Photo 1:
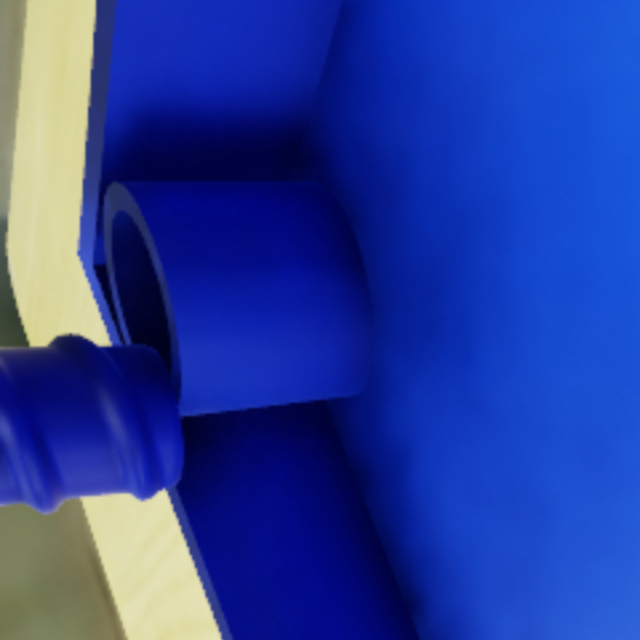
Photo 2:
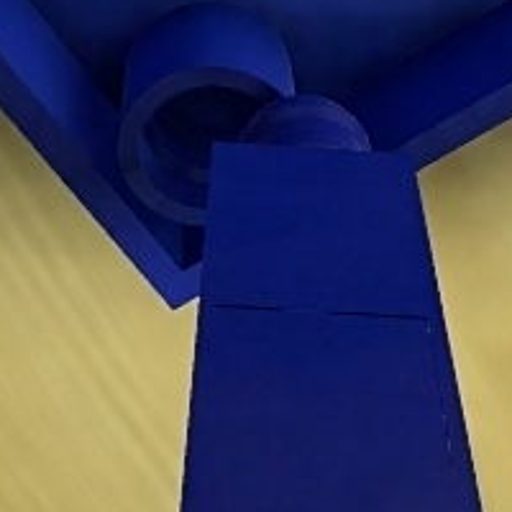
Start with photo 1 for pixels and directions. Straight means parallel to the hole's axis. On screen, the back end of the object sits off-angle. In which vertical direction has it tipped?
Up

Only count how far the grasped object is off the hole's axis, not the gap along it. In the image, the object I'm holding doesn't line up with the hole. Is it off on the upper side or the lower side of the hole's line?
lower

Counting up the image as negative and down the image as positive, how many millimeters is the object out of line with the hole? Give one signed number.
+15.7 mm
